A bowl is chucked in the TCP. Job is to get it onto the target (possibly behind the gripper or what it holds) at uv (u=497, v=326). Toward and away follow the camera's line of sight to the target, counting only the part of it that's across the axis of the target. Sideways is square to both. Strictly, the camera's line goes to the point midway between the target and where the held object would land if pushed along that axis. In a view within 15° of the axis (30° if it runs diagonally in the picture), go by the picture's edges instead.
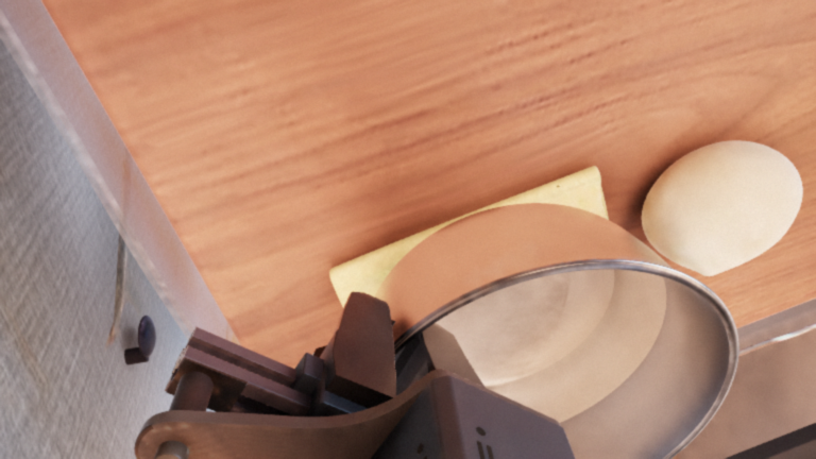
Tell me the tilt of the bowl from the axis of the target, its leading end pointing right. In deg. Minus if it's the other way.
+6
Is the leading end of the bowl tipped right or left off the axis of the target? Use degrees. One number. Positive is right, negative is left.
+6
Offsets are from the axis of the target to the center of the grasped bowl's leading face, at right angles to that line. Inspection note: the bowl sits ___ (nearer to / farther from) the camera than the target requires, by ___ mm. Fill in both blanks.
Nearer to, 26 mm
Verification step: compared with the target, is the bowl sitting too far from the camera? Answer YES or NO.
NO
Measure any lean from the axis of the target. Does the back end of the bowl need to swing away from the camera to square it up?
No
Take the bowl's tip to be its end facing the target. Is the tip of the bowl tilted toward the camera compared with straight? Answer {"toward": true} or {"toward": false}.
{"toward": true}
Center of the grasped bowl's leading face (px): (500, 305)
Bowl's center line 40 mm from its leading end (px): (536, 394)
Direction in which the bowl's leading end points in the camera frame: [-0.17, -0.59, 0.79]
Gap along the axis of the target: 20 mm
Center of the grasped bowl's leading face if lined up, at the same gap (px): (515, 358)
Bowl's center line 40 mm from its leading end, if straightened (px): (543, 380)
